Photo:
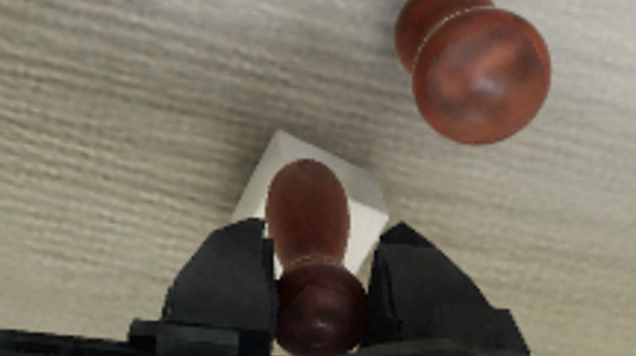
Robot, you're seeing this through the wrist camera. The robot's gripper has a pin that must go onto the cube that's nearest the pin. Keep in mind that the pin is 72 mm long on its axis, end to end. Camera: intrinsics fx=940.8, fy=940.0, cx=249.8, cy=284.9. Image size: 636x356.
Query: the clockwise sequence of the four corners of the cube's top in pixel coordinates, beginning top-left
[281, 166], [391, 217], [335, 310], [229, 263]

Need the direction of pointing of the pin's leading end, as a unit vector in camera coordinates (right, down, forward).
[0.02, -0.42, 0.91]

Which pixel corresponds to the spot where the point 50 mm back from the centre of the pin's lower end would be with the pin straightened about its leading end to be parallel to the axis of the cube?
[315, 289]

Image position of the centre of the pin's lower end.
[304, 192]

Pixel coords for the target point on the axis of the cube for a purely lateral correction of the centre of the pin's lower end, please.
[309, 243]

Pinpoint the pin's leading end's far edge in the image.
[308, 225]

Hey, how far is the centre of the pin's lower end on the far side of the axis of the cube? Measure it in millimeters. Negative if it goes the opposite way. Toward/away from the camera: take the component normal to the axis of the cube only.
-13.6

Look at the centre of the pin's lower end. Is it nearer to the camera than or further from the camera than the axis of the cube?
nearer

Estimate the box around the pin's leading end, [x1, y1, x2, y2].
[269, 157, 340, 225]

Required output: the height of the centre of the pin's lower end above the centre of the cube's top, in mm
1.7 mm

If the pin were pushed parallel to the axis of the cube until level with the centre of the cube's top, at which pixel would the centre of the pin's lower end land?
[304, 189]

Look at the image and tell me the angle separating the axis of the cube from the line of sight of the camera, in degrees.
25°

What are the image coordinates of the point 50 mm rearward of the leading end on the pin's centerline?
[314, 279]

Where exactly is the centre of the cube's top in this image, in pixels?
[309, 241]

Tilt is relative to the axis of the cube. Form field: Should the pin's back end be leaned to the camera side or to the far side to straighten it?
The back end should be leaned 3° to the far side.

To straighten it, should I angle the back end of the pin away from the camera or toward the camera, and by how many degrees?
Away from the camera, 3 degrees
